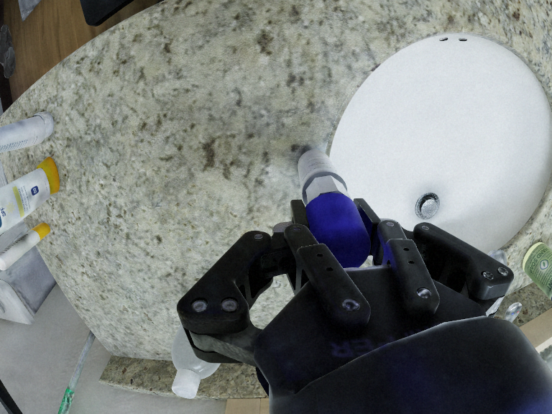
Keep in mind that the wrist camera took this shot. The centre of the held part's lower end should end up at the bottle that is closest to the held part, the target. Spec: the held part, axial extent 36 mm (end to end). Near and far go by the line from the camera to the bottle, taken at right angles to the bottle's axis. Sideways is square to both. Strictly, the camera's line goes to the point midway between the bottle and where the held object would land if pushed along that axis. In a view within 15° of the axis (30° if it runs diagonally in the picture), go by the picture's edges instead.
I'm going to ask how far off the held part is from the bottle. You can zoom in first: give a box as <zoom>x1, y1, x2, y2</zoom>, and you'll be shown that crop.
<zoom>260, 150, 380, 270</zoom>
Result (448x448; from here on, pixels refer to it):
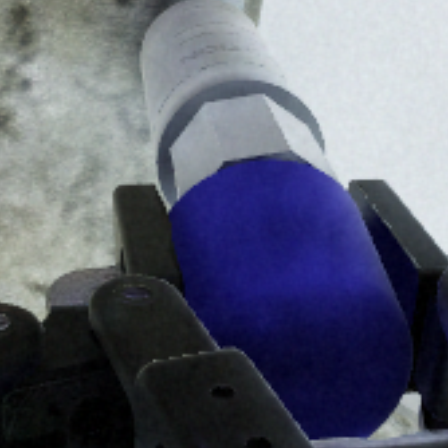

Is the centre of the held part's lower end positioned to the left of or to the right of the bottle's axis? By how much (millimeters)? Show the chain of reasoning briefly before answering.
Leading end at [260, 252], bottle at [267, 231]
Gap along the axis ≈ 7.9 mm
Pushed straight on, it lands at [253, 232]
Its miss has a component of 14.0 px to the left
Scale that way ≈ 5.69 px/mm
Offset = 14.0 / 5.69 = 2.5 mm
So: 2.5 mm left

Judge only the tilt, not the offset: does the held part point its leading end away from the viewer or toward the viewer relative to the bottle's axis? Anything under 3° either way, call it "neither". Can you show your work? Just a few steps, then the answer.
Leading end at [260, 252]
30 mm back along its center line: [295, 374]
If it were straight, that would be at [292, 346]
The difference has a component of 28.7 px away from the viewer
At about 5.77 px/mm, that's 28.7 / 5.77 = 5.0 mm
Its rear end leans asin(5.0 / 30) = 10° that way, so its leading end points toward the viewer
So: toward
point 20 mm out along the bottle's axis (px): [287, 284]
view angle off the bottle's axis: 27°
